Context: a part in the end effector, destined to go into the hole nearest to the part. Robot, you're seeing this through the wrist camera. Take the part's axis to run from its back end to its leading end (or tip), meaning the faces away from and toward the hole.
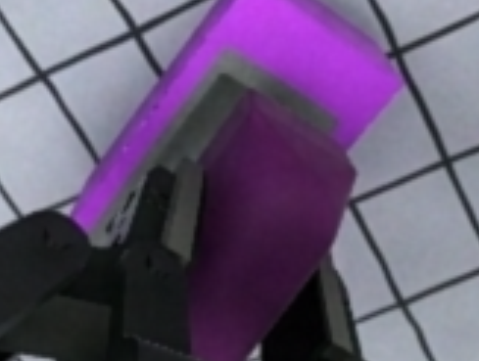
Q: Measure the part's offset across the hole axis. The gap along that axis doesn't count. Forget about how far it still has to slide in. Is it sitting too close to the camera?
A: Yes
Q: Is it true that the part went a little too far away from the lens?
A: No
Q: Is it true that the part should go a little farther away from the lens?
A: Yes
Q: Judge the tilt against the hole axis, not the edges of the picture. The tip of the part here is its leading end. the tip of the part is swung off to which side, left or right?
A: left
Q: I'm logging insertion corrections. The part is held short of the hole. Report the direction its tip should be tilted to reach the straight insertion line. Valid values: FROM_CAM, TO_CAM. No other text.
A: TO_CAM
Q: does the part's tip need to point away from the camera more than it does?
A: no
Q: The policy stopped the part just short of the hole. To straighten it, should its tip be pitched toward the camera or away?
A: Its tip should be pitched toward the camera.
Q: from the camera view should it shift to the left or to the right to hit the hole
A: to the left
